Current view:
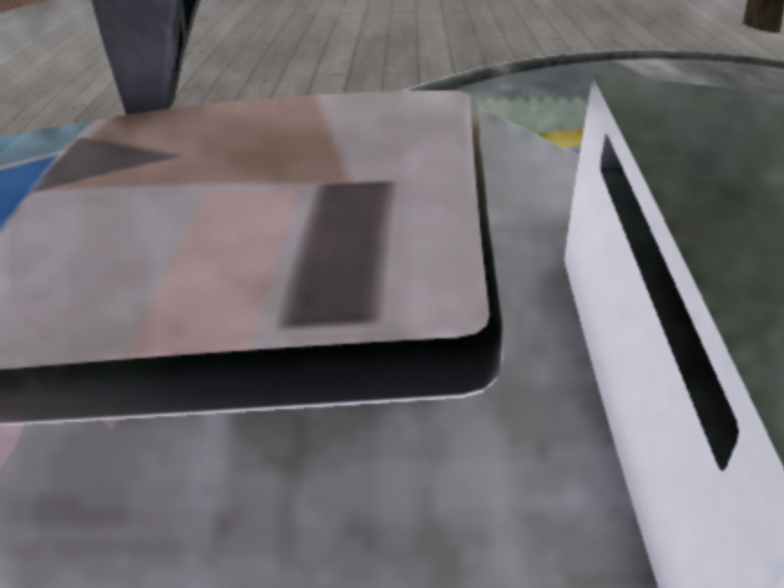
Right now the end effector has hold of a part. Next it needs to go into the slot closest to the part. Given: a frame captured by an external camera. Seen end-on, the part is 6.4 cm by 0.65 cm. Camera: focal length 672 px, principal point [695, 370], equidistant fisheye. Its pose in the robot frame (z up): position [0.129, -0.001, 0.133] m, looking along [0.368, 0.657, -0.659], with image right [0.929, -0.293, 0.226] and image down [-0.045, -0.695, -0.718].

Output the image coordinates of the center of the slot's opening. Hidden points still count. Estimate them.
[648, 259]

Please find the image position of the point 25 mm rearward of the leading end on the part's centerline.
[286, 205]

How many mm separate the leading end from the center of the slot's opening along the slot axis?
21.0 mm

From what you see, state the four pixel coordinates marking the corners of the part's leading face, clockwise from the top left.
[477, 89], [507, 336], [506, 392], [475, 126]

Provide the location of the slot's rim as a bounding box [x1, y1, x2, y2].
[599, 130, 741, 477]

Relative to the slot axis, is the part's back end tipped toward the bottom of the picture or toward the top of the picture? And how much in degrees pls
down, 1°

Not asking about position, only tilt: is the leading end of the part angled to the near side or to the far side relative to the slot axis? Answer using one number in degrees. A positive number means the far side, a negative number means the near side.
0

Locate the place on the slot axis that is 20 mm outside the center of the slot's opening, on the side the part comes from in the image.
[493, 260]

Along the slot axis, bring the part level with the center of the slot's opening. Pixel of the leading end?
[647, 199]

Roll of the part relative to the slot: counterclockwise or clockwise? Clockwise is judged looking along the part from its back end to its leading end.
counterclockwise

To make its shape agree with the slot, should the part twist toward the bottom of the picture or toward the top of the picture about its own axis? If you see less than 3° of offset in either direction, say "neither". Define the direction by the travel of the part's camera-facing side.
neither

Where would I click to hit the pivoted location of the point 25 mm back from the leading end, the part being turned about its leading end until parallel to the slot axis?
[286, 202]

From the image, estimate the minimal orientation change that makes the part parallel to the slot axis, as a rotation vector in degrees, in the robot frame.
[0, 1, 0]

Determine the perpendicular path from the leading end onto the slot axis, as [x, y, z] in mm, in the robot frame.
[0.0, -5.4, -5.8]

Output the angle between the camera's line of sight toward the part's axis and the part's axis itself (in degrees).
86°

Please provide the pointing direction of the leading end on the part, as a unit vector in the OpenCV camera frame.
[0.93, -0.06, 0.36]

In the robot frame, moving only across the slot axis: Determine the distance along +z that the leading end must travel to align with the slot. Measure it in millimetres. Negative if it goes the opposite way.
-5.8

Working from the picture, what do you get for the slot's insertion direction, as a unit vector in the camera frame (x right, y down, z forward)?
[0.93, -0.04, 0.37]

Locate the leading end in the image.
[484, 196]
